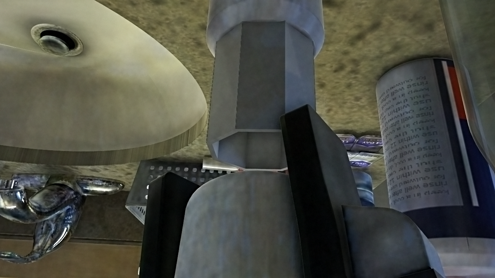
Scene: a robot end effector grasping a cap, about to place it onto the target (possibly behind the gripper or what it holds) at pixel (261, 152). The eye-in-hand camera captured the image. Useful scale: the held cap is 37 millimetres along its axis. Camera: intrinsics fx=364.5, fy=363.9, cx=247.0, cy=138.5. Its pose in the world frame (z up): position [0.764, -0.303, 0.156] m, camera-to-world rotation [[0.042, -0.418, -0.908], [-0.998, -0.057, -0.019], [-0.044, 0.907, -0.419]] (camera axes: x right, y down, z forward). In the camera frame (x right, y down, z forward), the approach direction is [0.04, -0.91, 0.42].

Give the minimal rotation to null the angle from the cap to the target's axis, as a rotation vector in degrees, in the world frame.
[1, -21, 0]

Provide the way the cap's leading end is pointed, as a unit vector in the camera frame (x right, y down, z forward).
[0.05, -0.70, 0.71]

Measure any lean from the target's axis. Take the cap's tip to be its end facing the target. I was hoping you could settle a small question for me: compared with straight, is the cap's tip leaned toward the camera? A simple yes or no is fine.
No

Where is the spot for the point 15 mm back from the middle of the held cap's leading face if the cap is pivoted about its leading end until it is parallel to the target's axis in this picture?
(255, 275)

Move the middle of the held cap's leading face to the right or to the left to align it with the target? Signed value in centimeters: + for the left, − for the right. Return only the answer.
0.0

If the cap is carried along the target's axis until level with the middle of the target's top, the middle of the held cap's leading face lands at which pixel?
(259, 152)

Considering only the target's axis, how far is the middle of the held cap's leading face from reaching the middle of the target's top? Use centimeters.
1.6 cm

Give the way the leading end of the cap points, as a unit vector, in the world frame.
[-0.35, -0.02, -0.94]

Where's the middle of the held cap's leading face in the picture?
(257, 211)

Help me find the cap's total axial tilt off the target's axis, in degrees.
21°
